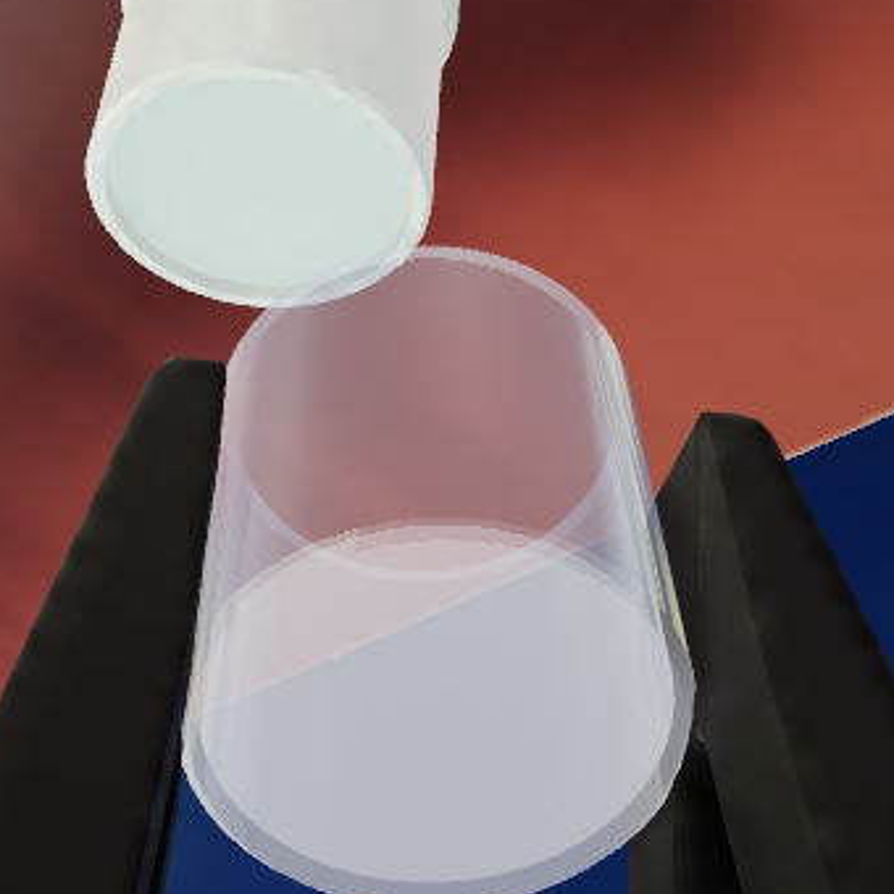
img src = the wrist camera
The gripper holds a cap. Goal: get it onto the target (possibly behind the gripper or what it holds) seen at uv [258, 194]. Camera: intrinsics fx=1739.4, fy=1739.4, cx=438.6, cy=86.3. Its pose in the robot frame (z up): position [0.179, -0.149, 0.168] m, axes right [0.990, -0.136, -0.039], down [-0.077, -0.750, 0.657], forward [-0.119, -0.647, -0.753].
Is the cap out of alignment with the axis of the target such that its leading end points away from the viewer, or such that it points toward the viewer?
away
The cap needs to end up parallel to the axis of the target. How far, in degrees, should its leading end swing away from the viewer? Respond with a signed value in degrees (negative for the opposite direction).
-16.0
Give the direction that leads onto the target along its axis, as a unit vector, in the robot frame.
[0.00, 0.00, -1.00]
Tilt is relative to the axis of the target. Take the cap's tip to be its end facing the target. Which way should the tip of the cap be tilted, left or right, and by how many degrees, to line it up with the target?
Right, 2.2 degrees
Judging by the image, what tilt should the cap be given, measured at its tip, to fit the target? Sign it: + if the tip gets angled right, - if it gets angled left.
2.2°
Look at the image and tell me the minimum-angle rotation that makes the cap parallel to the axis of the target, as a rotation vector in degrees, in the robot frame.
[15, -6, 0]
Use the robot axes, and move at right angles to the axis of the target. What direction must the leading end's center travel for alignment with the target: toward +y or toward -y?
+y
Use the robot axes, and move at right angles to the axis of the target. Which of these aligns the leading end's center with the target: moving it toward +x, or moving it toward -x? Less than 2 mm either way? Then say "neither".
-x
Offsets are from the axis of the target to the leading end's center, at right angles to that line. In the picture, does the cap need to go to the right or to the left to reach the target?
It needs to go to the left.
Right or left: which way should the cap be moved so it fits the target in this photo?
left
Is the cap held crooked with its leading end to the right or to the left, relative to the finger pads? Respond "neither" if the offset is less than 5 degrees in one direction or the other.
neither
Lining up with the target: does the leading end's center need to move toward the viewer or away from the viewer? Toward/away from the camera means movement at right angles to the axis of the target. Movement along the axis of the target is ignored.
toward
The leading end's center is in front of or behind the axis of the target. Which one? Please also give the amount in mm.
4.3 mm behind
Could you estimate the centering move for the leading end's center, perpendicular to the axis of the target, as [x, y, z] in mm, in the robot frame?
[-10.5, 7.0, 0.0]
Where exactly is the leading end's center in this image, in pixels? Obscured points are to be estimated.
(425,422)
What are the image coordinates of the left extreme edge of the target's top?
(83,176)
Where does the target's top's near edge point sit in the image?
(266,63)
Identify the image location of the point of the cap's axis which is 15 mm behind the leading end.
(432,593)
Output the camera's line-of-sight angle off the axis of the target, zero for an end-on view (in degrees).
45.3
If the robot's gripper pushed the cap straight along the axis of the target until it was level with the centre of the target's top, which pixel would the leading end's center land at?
(434,259)
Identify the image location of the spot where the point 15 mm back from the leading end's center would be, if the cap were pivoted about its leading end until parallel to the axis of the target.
(412,644)
